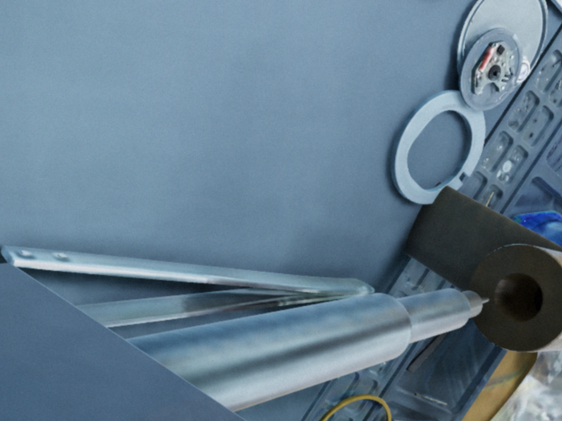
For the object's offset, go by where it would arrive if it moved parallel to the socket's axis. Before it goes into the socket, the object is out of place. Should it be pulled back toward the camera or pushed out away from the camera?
Pulled back

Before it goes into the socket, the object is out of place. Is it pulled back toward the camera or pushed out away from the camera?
Pushed out

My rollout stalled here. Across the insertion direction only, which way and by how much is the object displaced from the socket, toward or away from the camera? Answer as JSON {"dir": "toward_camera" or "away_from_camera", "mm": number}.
{"dir": "away_from_camera", "mm": 3.9}

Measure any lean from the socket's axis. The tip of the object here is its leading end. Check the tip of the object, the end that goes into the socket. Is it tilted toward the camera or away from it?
Away from it

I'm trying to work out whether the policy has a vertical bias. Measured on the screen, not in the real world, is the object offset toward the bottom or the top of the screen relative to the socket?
Bottom

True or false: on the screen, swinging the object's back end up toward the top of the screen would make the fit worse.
False

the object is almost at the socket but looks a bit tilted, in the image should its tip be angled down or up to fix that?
its tip should be angled down.
